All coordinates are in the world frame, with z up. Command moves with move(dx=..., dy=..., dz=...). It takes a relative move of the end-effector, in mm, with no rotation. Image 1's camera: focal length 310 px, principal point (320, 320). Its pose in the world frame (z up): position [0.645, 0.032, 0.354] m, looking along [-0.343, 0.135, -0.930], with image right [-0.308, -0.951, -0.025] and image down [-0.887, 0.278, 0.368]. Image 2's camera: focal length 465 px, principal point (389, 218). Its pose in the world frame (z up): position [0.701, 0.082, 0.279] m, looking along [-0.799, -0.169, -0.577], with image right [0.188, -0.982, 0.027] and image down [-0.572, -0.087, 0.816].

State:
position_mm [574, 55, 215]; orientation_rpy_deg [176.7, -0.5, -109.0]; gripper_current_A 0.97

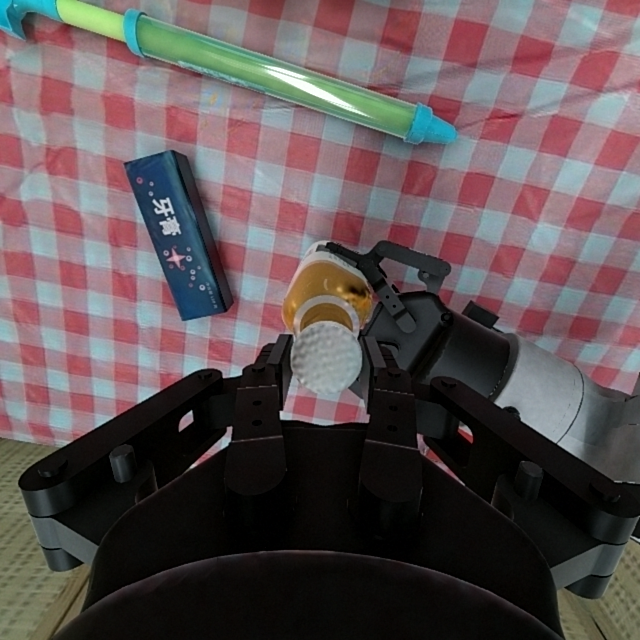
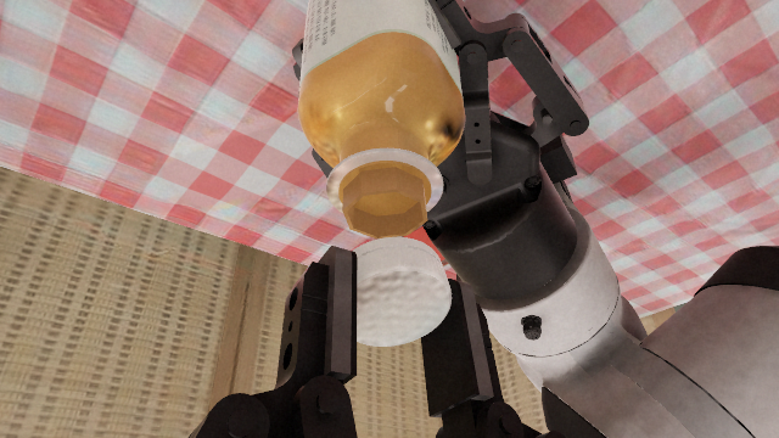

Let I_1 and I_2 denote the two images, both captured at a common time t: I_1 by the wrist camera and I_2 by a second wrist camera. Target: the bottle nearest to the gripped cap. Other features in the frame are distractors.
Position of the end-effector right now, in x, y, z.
[574, 55, 215]
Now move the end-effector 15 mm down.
move(dx=0, dy=0, dz=-15)
